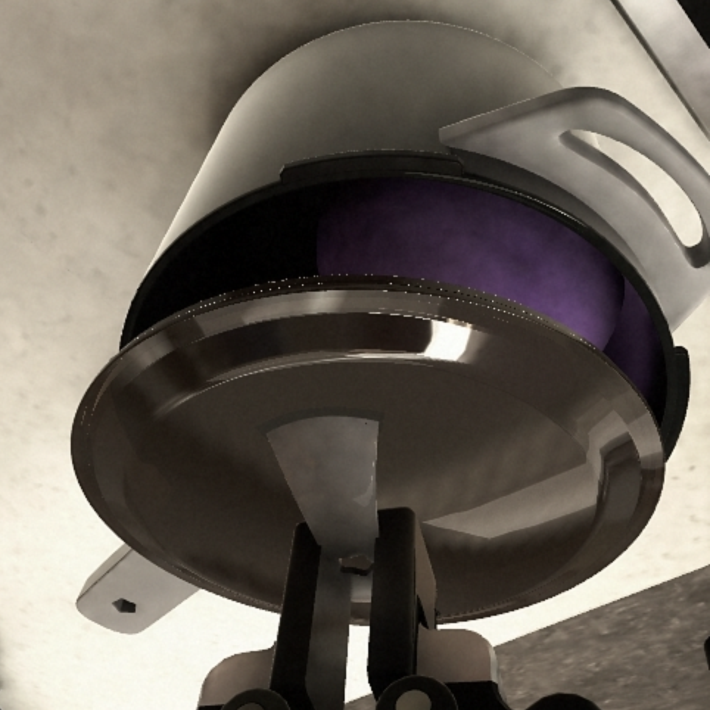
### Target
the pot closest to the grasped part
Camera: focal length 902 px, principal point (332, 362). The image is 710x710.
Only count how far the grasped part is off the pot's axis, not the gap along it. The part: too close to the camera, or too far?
Too far

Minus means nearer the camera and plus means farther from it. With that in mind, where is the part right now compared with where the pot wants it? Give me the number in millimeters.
+3.8 mm

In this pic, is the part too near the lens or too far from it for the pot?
Too far

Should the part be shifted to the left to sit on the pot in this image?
No

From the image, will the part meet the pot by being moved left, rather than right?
No

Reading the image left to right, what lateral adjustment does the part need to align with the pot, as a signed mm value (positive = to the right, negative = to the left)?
+4.5 mm

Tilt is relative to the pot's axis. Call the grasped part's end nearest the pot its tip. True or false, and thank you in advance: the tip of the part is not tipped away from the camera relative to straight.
True

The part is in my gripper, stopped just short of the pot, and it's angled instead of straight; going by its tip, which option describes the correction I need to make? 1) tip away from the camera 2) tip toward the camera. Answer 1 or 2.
1

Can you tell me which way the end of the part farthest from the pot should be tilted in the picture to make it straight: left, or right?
Left

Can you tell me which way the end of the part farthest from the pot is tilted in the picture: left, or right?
Right
